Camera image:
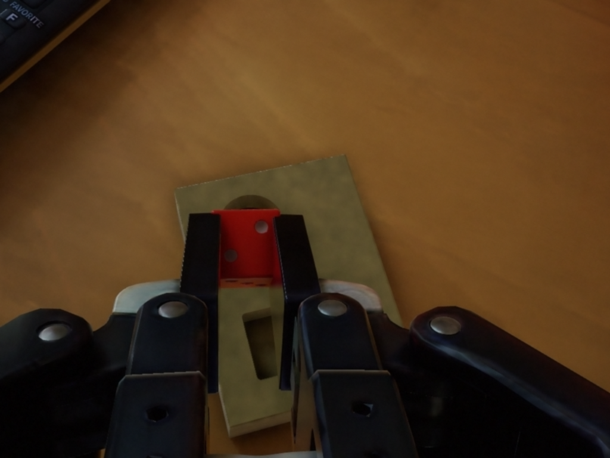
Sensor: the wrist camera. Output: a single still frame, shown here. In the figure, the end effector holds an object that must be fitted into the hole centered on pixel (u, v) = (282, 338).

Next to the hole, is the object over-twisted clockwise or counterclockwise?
clockwise
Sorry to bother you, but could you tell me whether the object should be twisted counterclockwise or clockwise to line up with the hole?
Counterclockwise
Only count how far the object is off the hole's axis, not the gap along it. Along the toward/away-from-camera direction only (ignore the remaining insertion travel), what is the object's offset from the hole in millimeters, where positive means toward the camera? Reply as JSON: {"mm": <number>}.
{"mm": -10.3}
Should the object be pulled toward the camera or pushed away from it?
pulled
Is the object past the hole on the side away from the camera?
Yes
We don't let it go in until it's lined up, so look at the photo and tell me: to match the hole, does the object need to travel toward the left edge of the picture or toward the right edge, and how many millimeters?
Toward the right edge, 12.9 mm
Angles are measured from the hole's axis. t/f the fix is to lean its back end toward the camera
false
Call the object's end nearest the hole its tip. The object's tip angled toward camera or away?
away
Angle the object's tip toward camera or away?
toward
